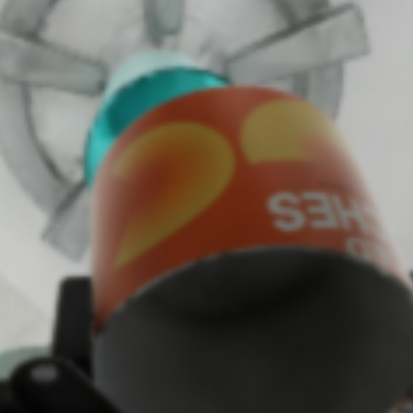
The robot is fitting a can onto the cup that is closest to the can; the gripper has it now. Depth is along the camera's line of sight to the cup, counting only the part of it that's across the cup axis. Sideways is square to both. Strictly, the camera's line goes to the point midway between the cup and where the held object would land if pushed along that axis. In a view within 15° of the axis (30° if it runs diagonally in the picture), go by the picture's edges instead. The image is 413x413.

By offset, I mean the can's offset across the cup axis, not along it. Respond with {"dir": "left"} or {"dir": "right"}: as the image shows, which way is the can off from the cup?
{"dir": "right"}
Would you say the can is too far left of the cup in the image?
No
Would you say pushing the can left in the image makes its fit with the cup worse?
No
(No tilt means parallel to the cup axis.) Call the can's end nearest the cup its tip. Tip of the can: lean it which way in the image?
Left
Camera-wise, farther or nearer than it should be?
Farther
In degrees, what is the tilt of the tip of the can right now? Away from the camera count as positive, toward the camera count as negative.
-17°
